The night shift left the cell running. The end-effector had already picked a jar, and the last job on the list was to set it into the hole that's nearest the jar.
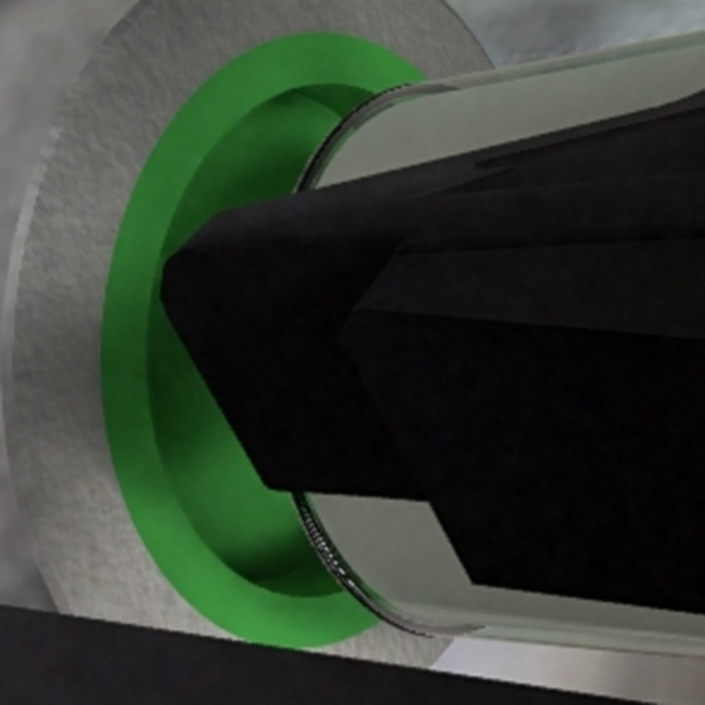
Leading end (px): (452, 356)
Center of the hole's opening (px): (341, 339)
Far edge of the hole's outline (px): (488, 350)
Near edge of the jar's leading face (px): (260, 344)
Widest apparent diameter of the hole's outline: 513 px
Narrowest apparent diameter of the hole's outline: 341 px
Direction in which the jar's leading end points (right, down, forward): [-0.81, 0.07, 0.58]
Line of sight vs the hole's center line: 49°
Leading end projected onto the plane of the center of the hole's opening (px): (318, 347)
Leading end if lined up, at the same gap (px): (473, 348)
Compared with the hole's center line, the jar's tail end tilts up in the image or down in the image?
Up
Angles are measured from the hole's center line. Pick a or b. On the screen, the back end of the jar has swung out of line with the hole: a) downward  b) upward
b
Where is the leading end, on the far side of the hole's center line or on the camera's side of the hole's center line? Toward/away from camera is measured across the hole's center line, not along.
Camera's side
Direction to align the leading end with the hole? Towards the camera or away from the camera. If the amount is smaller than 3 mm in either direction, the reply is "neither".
Away
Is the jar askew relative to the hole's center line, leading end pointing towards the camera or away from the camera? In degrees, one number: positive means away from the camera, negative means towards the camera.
0
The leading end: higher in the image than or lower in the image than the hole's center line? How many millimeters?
1 mm lower
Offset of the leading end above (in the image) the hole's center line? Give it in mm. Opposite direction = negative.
-1
